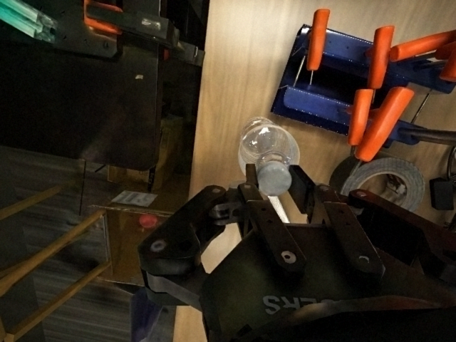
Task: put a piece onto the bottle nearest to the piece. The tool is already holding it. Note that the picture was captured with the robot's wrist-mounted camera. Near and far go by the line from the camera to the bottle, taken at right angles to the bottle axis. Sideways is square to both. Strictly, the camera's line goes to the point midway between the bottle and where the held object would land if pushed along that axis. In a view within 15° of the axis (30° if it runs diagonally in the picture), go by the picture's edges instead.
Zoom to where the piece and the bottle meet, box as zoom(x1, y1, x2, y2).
zoom(230, 130, 330, 230)
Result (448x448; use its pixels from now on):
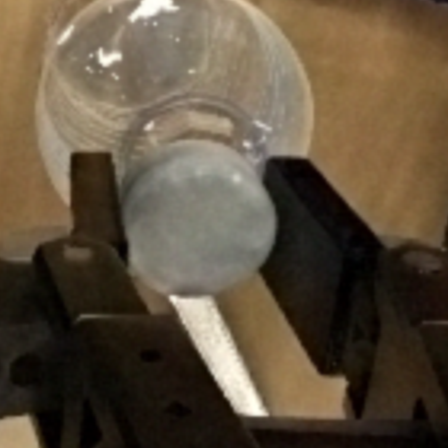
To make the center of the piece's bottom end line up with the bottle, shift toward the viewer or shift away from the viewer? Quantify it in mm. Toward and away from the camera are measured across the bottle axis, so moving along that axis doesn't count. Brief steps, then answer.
Leading end at (187, 206), bottle at (198, 175)
Gap along the axis ≈ 12.2 mm
Pushed straight on, it lands at (179, 183)
Its miss has a component of 1.2 px away from the viewer
Scale that way ≈ 4.94 px/mm
Offset = 1.2 / 4.94 = 0.2 mm
So: Toward, 0.2 mm
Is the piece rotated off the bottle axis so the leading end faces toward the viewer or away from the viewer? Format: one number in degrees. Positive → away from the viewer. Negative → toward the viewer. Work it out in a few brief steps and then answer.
If it were straight, the piece would be seen about 22° from end-on
It's seen about 33° from end-on
Its back end leans 33 - 22 = 11° away from the viewer, so its leading end points toward the viewer
So: -11
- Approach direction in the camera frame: [0.08, -0.33, 0.94]
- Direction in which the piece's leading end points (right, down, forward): [0.02, -0.50, 0.87]
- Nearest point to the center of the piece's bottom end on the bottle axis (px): (207, 197)
